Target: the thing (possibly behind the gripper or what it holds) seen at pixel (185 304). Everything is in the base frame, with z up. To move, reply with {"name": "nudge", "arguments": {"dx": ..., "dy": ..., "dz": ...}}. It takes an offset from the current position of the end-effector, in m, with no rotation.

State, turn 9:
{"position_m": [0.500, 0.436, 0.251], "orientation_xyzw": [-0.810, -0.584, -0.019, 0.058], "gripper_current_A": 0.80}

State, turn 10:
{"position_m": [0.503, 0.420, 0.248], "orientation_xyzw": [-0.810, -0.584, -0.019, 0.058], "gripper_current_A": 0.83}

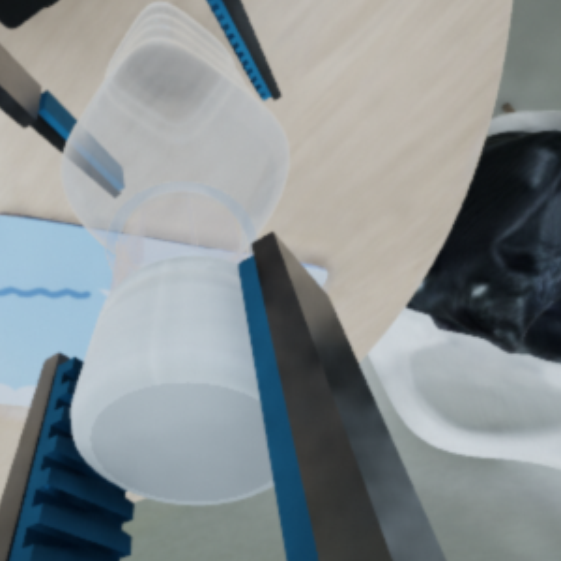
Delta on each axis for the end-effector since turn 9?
[0.003, -0.016, -0.003]

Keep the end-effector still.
{"name": "nudge", "arguments": {"dx": 0.000, "dy": 0.000, "dz": 0.000}}
